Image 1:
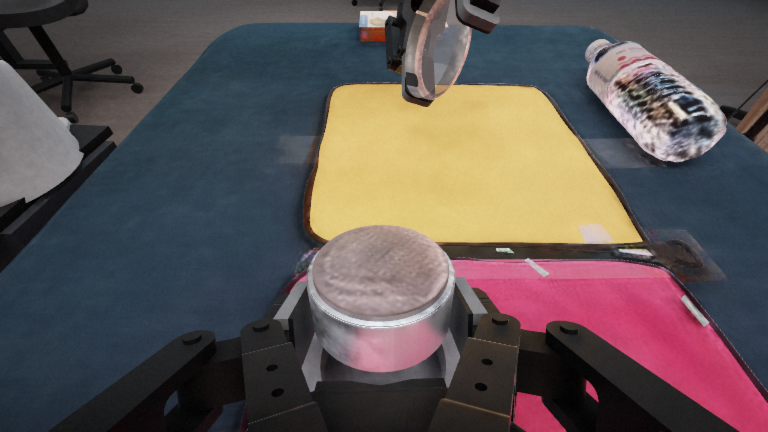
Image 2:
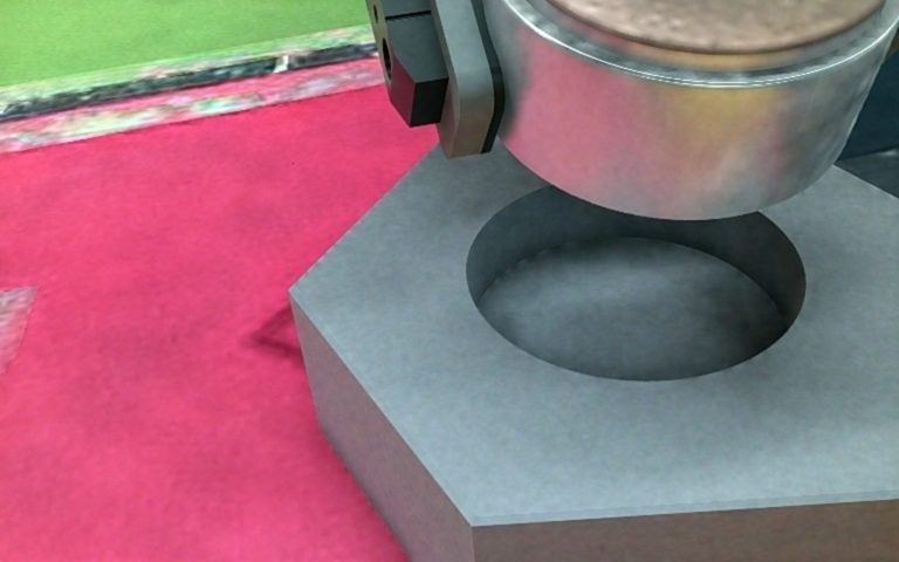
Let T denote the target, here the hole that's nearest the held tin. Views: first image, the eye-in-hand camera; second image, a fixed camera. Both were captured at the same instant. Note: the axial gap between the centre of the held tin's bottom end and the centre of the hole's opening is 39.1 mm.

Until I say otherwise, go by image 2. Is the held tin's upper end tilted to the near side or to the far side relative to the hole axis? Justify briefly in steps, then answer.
Lower end at (660, 87)
10 mm back along its center line: (672, 36)
If it were straight, that would be at (665, 28)
The difference has a component of 5.7 px to the near side
At about 2.75 px/mm, that's 5.7 / 2.75 = 2.1 mm
Its upper end leans asin(2.1 / 10) = 12° that way, so its lower end points to the far side
Answer: near side
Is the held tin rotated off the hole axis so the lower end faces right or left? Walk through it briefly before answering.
Lower end at (660, 87)
10 mm back along its center line: (672, 36)
If it were straight, that would be at (665, 28)
The difference has a component of 7.2 px right
At about 6.71 px/mm, that's 7.2 / 6.71 = 1.1 mm
Its upper end leans asin(1.1 / 10) = 6° that way, so its lower end points left
Answer: left
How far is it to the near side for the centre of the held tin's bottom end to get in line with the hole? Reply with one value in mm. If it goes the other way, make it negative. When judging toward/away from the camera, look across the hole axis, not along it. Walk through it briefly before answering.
Image 2: lower end at (660, 87), hole at (631, 263)
Image 1: lower end at (381, 311), hole at (383, 358)
Let g be the gap along the axis, d the offset away from image 2's camera, and s the offset to the right in image 2
s ≈ 2.9 mm
In image 2 it looks 28.4 mm out along the axis: 0.79 g + 0.61 d - 0.01 s = 28.4
In image 1 it looks 18.9 mm out along the axis: 0.36 g - 0.85 d + 0.39 s = 18.9
Solving: g = 39.3 mm, d = -4.3 mm
Answer: -4.3
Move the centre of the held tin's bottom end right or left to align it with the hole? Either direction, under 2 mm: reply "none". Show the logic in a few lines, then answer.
Lower end at (660, 87), hole at (631, 263)
Gap along the axis ≈ 39.1 mm
Pushed straight in, it lands at (645, 278)
Its miss has a component of 15.4 px right
Scale that way ≈ 5.4 px/mm
Offset = 15.4 / 5.4 = 2.9 mm
Answer: left
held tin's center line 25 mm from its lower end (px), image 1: (380, 267)
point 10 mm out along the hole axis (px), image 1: (383, 350)
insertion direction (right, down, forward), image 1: [0.00, 0.70, 0.72]
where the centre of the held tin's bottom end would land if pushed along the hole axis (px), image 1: (381, 348)
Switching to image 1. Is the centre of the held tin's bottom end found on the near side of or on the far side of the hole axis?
far side
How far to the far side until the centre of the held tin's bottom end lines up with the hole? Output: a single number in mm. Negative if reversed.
-5.0
